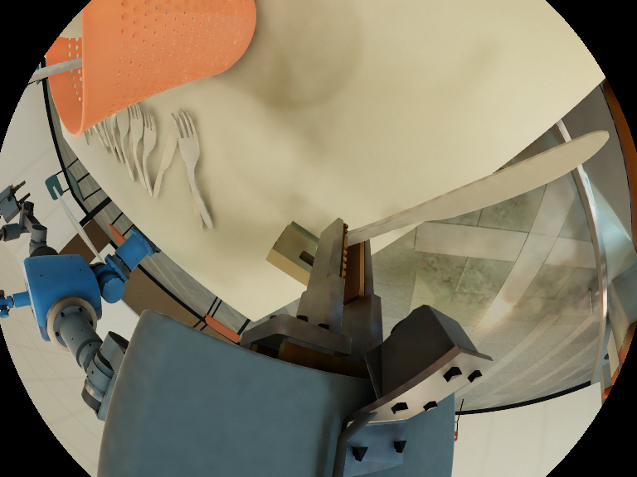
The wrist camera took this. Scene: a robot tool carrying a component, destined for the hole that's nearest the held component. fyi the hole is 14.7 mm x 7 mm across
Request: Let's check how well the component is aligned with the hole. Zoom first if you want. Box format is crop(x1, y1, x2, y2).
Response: crop(260, 200, 360, 300)
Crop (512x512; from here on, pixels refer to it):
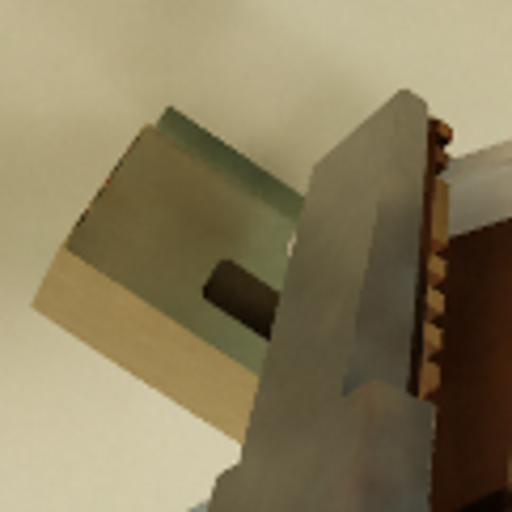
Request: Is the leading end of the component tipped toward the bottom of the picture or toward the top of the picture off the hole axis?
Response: up
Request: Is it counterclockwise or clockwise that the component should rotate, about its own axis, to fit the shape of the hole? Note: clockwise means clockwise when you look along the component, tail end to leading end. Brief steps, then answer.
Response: Across its leading end, its midline runs from [295, 264] to [300, 244]
Matched to the hole, that would run from [293, 263] to [302, 246]
So it's rolled about 18° counterclockwise
Answer: clockwise
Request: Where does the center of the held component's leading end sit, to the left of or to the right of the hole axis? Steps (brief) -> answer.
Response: Leading end at [298, 254], hole at [255, 304]
Gap along the axis ≈ 9.1 mm
Pushed straight in, it lands at [274, 275]
Its miss has a component of 18.9 px right
Scale that way ≈ 6.95 px/mm
Offset = 18.9 / 6.95 = 2.7 mm
Answer: right
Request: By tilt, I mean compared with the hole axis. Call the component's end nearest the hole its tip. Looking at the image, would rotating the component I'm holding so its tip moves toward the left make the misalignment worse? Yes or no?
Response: Yes
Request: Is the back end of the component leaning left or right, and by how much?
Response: Right, 9°
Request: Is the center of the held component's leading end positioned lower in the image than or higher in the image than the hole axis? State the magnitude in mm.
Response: higher, 4.4 mm
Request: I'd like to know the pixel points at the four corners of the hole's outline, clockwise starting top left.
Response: [222, 254], [311, 313], [289, 354], [198, 295]
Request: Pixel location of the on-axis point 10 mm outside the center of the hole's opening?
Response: [280, 282]
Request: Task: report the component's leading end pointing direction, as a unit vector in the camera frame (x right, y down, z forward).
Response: [-0.49, 0.22, 0.84]
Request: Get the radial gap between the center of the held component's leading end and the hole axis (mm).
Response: 5.2 mm
